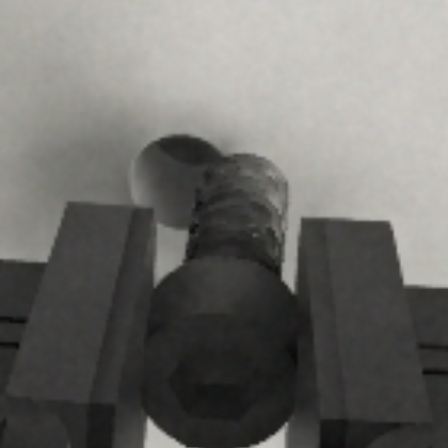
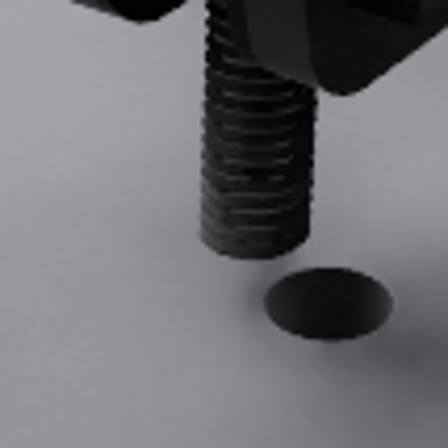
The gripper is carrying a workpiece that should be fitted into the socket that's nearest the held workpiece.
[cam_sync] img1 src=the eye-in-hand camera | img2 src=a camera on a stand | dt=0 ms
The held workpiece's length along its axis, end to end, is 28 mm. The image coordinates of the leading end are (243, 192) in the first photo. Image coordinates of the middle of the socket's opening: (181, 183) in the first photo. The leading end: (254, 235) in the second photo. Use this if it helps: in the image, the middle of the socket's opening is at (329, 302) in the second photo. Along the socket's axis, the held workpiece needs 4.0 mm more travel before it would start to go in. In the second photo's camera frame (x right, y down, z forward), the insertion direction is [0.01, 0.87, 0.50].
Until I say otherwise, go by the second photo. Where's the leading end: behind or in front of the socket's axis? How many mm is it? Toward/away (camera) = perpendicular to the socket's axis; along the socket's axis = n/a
Behind, 2.6 mm

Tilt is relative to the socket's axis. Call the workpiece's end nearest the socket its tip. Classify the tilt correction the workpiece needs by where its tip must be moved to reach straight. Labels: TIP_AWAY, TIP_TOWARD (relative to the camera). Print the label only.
TIP_AWAY

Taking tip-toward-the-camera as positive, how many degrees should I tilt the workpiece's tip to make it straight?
-3.9 degrees

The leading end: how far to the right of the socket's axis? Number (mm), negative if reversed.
-5.3

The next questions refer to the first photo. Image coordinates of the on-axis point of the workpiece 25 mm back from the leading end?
(219, 361)

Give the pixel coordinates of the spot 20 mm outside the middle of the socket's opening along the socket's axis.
(154, 291)

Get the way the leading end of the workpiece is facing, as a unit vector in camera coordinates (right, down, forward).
[0.09, -0.36, 0.93]

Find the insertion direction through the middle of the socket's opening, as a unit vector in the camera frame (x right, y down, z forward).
[0.10, -0.28, 0.95]

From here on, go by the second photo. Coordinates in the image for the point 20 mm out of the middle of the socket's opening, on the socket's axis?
(331, 54)

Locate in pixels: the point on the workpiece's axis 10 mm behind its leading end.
(260, 109)

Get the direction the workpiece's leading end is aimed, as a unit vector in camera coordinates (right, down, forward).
[-0.04, 0.90, 0.44]

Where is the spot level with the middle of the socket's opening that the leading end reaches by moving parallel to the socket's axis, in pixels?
(254, 281)

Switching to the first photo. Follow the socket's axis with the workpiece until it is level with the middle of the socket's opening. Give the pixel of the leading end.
(246, 173)
